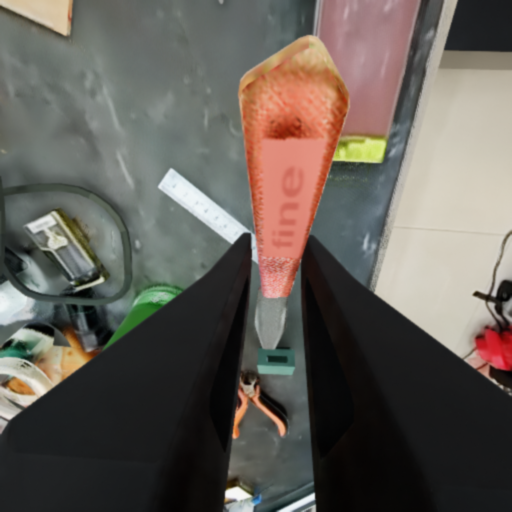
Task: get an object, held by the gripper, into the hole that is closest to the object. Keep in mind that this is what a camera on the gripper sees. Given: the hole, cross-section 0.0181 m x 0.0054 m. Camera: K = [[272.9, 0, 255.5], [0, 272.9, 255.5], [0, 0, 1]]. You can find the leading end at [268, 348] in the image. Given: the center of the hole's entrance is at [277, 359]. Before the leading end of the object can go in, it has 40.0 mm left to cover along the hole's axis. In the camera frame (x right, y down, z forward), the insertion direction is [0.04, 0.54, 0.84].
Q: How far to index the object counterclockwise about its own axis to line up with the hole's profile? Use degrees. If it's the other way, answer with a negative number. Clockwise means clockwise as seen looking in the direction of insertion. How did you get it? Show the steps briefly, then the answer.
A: Across its leading end, its midline runs from [262, 347] to [275, 348]
Matched to the hole, that would run from [262, 347] to [275, 348]
So it's rolled about 0°
So: 0

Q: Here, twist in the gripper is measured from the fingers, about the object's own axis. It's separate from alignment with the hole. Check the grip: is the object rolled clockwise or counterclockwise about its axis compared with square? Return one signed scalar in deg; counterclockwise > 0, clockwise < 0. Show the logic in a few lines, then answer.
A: Across its leading end, its midline runs from [262, 347] to [275, 348]
Square in the fingers, that would run from [262, 347] to [275, 348]
So it's rolled about 0°
So: 0

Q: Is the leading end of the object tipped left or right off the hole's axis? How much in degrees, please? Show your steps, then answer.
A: Leading end at [268, 348]
50 mm back along its center line: [270, 324]
If it were straight, that would be at [268, 326]
The difference has a component of 2.5 px right
At about 1.73 px/mm, that's 2.5 / 1.73 = 1.4 mm
Its back end leans asin(1.4 / 50) = 2° that way, so its leading end points left
So: Left, 2°

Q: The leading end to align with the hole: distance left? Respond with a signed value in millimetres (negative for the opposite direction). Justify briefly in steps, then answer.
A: Leading end at [268, 348], hole at [277, 359]
Gap along the axis ≈ 40.0 mm
Pushed straight in, it lands at [268, 360]
Its miss has a component of 8.4 px left
Scale that way ≈ 1.17 px/mm
Offset = 8.4 / 1.17 = 7.2 mm
So: -7.2

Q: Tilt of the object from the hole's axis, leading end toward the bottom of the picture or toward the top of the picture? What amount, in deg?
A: Down, 1°

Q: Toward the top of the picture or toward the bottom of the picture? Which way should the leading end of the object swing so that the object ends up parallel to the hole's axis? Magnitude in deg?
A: Up, 1°
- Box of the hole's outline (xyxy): [266, 355, 287, 362]
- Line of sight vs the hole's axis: 12°
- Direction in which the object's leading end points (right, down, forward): [0.01, 0.55, 0.83]
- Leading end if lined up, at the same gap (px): [278, 347]
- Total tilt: 2°
